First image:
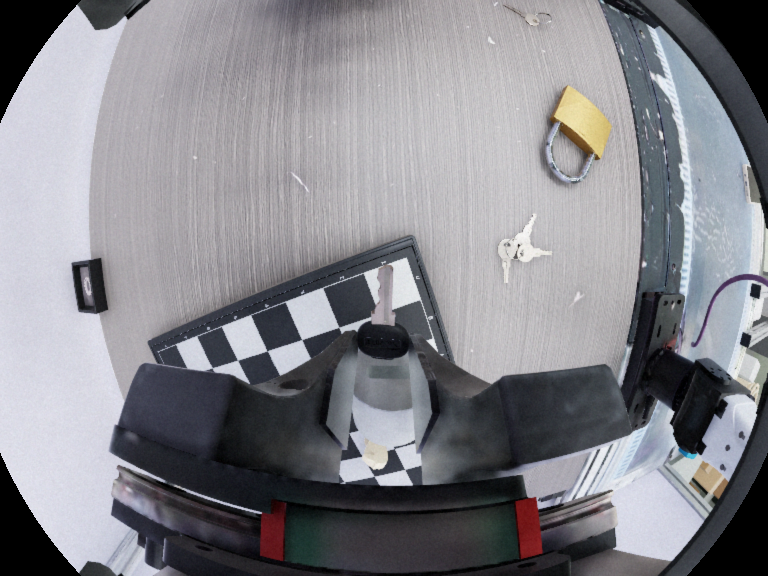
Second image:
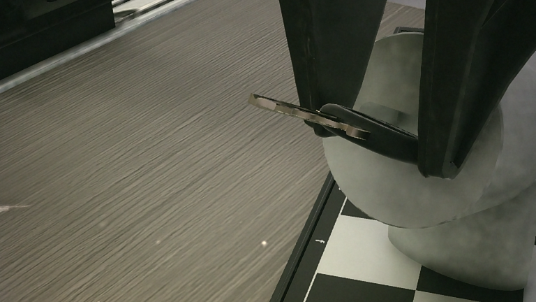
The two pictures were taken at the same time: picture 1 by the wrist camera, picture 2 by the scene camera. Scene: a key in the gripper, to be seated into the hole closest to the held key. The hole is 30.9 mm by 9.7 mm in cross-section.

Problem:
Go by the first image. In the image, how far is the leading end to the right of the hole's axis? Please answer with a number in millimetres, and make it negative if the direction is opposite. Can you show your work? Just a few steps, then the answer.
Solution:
Leading end at (382, 355), hole at (392, 372)
Gap along the axis ≈ 14.4 mm
Pushed straight in, it lands at (382, 371)
Its miss has a component of 9.9 px to the left
Scale that way ≈ 1.72 px/mm
Offset = 9.9 / 1.72 = 5.8 mm
Answer: -5.8
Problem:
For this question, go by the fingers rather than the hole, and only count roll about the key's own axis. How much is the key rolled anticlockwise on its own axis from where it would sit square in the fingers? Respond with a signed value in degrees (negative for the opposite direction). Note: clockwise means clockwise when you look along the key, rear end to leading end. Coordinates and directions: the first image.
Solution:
-5
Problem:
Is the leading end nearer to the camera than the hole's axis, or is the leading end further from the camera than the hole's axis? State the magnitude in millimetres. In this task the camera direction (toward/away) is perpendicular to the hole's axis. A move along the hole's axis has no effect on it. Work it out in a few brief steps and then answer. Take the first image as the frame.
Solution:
The first image: leading end at (382, 355), hole at (392, 372)
The second image: leading end at (400, 141), hole at (405, 131)
Let g be the gap along the axis, d the offset away from the first image's camera, and s the offset to the right in the first image
s ≈ -5.8 mm
In the first image it looks 8.9 mm out along the axis: 0.61 g + 0.79 d + 0.02 s = 8.9
In the second image it looks 2.4 mm across the axis (down is positive): 0.93 d - 0.37 s = 2.4
Solving: g = 14.4 mm, d = 0.3 mm
Answer: further, 0.3 mm
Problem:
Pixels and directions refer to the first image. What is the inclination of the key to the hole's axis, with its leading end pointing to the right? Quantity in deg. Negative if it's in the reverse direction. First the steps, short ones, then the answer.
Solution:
Leading end at (382, 355)
50 mm back along its center line: (383, 291)
If it were straight, that would be at (382, 279)
The difference has a component of 1.6 px to the right
At about 2.36 px/mm, that's 1.6 / 2.36 = 0.7 mm
Its rear end leans asin(0.7 / 50) = 1° that way, so its leading end points to the left
Answer: -1
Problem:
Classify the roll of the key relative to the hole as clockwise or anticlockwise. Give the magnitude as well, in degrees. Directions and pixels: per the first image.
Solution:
clockwise, 5°
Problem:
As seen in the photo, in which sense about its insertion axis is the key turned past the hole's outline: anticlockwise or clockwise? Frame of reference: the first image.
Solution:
clockwise
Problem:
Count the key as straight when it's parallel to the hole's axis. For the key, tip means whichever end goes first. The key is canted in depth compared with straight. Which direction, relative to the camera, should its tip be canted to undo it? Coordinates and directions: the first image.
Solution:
Toward the camera
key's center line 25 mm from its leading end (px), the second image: (355, 129)
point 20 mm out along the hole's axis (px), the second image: (370, 134)
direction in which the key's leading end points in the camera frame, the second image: [0.55, 0.10, 0.83]
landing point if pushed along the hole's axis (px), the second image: (423, 138)
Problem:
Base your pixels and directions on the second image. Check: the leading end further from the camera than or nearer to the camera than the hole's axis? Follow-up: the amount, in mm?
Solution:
nearer, 5.2 mm
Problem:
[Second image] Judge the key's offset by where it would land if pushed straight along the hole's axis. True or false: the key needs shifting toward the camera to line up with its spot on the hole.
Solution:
False
